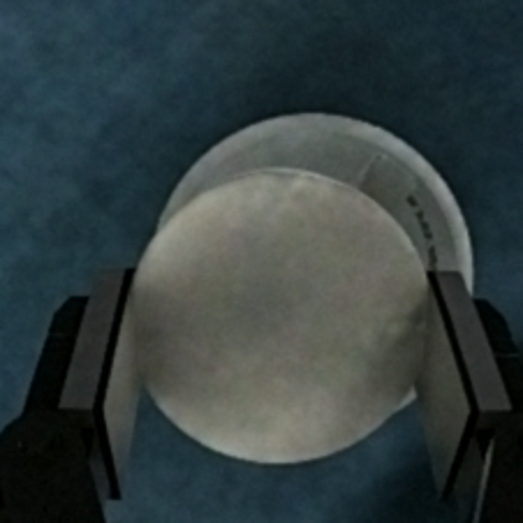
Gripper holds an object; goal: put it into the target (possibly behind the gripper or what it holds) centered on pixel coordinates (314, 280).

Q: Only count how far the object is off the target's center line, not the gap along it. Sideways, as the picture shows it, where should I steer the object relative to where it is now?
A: Further right
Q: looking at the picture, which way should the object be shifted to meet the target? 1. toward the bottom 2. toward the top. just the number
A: 2
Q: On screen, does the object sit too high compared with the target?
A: No
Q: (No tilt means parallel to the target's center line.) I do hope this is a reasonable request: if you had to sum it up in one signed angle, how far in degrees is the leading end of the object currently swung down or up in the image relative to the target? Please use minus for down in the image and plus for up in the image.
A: +7°
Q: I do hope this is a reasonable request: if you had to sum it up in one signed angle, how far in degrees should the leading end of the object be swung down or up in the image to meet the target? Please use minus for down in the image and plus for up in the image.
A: -7°
